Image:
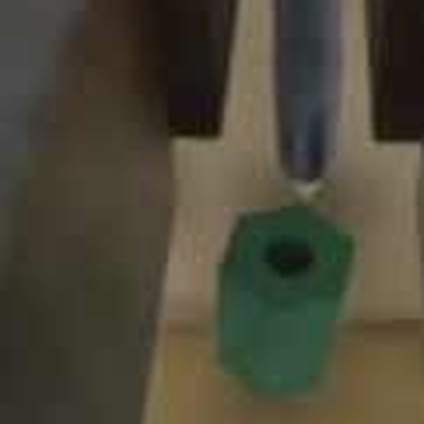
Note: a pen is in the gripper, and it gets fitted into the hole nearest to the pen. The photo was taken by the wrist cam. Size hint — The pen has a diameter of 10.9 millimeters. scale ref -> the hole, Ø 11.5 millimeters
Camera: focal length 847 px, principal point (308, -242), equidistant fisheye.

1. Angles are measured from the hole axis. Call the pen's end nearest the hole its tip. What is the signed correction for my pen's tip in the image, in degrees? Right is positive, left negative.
-3.0°
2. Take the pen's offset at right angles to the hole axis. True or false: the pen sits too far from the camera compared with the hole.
False
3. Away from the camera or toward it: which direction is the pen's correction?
Away from the camera.
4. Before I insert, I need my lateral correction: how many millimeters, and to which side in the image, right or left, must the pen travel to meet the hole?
1.9 mm, left
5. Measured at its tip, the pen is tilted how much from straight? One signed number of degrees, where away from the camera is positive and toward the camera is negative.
+14.9°
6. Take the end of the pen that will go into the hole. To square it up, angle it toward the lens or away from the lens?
Toward the lens
